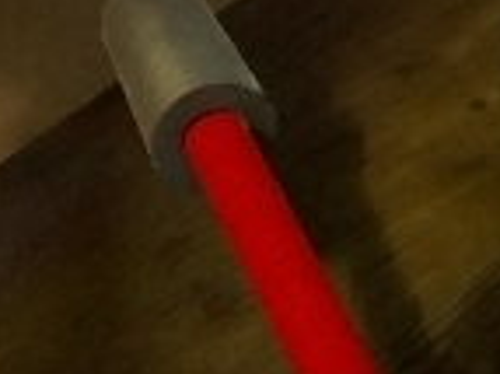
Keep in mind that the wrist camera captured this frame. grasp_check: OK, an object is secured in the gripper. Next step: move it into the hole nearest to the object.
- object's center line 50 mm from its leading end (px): x=323, y=346
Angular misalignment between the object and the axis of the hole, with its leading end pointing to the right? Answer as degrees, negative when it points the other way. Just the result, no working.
-0.4
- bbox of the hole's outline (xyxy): [180, 108, 250, 171]
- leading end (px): x=210, y=128
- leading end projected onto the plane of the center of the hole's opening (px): x=207, y=122
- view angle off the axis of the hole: 32.8°
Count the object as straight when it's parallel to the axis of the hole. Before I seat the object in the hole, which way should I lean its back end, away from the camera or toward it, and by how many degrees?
Toward the camera, by 21.2 degrees.
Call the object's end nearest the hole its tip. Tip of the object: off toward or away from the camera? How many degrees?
Toward, 21.2°
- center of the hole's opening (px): x=215, y=140
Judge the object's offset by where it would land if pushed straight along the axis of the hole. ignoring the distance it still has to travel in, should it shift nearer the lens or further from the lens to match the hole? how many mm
further from the lens, 4.6 mm
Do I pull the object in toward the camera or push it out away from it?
Push it out away from the camera, 4.6 mm.
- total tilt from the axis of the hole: 21.2°
